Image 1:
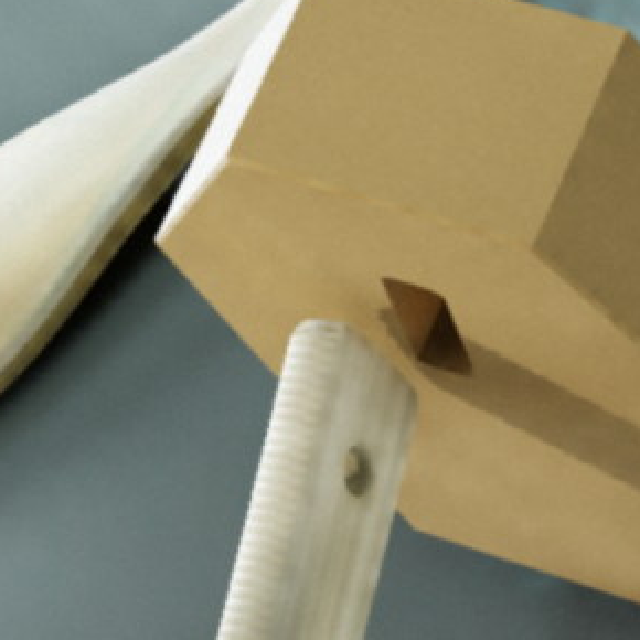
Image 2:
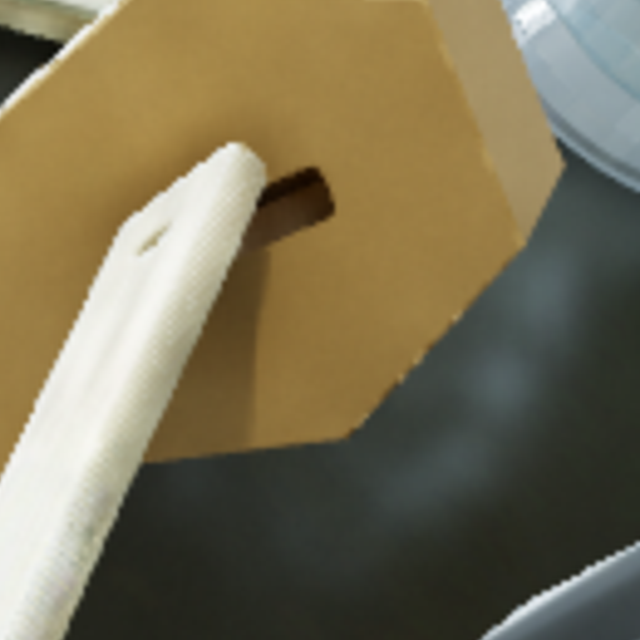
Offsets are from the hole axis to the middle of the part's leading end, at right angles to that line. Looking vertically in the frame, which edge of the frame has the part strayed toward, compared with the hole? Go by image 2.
The top edge
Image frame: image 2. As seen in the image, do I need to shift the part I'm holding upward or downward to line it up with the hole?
downward
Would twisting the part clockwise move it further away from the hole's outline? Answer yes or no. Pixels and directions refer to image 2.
No
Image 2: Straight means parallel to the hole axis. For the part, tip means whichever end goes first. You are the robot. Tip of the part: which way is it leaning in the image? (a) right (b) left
b
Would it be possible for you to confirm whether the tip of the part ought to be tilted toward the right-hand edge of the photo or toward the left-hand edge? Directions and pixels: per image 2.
It ought to be tilted toward the right-hand edge.
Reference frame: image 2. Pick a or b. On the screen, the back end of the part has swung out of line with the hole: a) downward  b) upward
a
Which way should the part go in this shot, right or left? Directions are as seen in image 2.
It should go right.
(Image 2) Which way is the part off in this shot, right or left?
It's off to the left.
